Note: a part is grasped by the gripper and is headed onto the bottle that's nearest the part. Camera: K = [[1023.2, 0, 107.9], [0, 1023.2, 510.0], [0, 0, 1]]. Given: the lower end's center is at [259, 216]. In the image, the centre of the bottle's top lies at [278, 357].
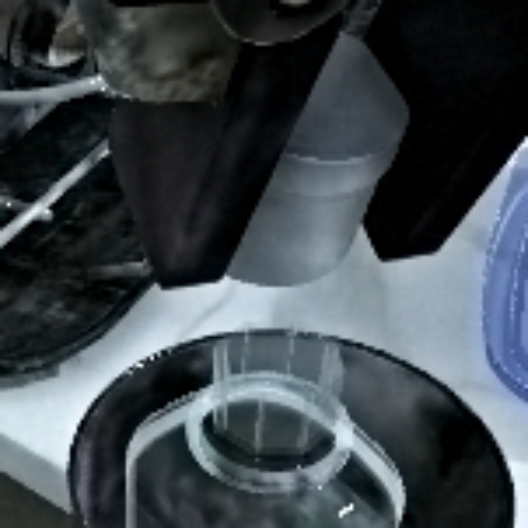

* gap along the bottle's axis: 22.8 mm
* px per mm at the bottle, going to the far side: 4.6
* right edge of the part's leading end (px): [352, 237]
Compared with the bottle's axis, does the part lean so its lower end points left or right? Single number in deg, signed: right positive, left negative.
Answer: -10
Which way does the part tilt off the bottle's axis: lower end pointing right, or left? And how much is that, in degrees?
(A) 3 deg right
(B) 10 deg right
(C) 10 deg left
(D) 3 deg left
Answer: C
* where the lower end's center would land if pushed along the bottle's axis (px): [243, 363]
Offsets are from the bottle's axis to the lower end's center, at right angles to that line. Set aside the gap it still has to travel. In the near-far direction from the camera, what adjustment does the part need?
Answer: Move it farther from the camera.
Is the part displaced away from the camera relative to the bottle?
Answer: No
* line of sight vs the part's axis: 49 deg
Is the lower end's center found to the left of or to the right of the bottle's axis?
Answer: left
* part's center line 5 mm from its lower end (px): [270, 184]
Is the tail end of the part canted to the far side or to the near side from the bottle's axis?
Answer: near side
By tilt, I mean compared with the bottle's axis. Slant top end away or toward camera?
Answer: away
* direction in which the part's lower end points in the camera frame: [-0.13, 0.51, 0.85]
